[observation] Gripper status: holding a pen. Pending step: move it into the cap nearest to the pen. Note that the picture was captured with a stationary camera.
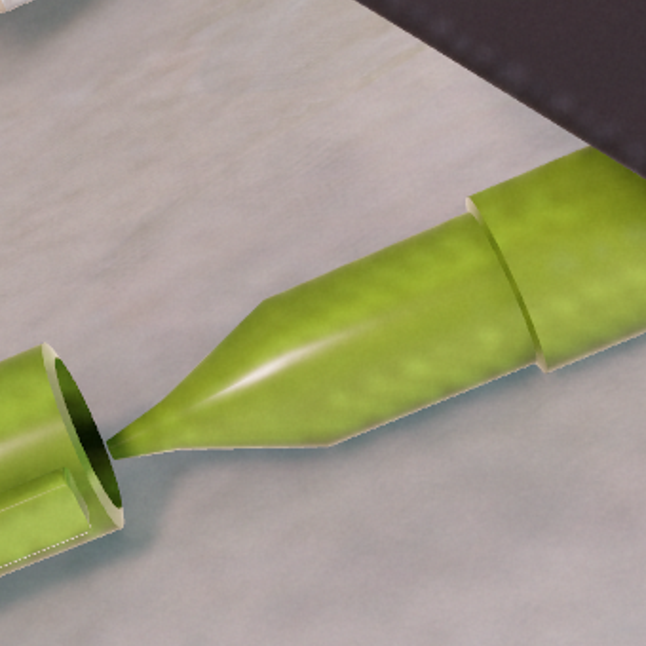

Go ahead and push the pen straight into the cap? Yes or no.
Yes. It's lined up and straight, so push it straight in.
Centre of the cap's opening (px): (88, 432)
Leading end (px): (110, 450)
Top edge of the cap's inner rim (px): (56, 356)
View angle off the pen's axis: 83 degrees
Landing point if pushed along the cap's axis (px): (99, 455)
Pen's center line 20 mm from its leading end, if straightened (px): (360, 347)
